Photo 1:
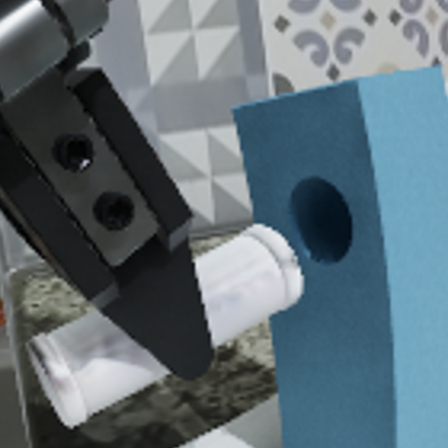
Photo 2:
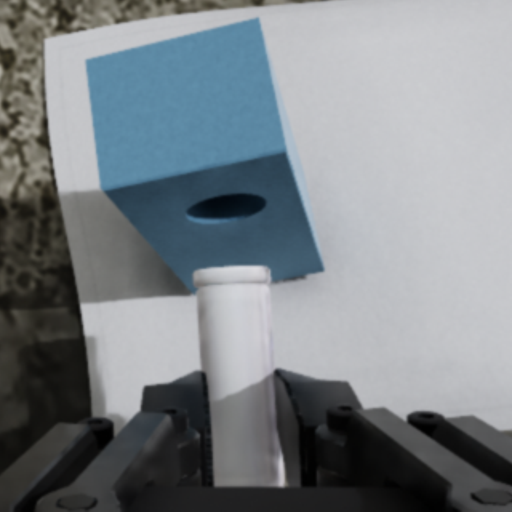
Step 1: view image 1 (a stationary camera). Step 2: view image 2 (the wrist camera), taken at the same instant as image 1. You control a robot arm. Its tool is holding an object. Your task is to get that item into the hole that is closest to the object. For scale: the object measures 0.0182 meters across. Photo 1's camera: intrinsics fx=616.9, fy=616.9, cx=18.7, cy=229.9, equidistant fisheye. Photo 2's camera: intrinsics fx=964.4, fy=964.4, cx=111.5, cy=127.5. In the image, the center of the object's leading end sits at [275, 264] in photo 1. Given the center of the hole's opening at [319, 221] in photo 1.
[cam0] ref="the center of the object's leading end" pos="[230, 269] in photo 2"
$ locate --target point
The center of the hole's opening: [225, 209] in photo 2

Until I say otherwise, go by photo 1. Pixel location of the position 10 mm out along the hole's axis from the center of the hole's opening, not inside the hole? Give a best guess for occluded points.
[287, 232]

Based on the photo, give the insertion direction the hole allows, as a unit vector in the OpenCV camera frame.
[0.92, -0.24, 0.30]

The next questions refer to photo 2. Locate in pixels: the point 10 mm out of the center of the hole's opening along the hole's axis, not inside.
[232, 249]

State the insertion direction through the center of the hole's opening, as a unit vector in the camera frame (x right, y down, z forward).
[-0.11, -0.90, 0.42]

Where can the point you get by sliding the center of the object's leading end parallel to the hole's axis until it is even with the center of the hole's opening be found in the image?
[222, 218]

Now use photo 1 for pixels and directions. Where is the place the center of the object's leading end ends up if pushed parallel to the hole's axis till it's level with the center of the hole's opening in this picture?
[316, 247]

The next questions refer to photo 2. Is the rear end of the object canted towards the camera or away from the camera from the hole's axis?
Away

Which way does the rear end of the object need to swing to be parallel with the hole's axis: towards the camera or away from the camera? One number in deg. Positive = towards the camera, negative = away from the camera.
11.2

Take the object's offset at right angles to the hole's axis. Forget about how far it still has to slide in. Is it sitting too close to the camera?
No

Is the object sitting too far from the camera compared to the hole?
Yes

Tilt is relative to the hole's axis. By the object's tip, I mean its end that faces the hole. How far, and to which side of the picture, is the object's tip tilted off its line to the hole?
5.9° to the right

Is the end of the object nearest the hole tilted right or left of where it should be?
right

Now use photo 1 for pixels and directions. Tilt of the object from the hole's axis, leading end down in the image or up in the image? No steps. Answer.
Up

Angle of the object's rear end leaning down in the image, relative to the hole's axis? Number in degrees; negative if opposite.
8.0
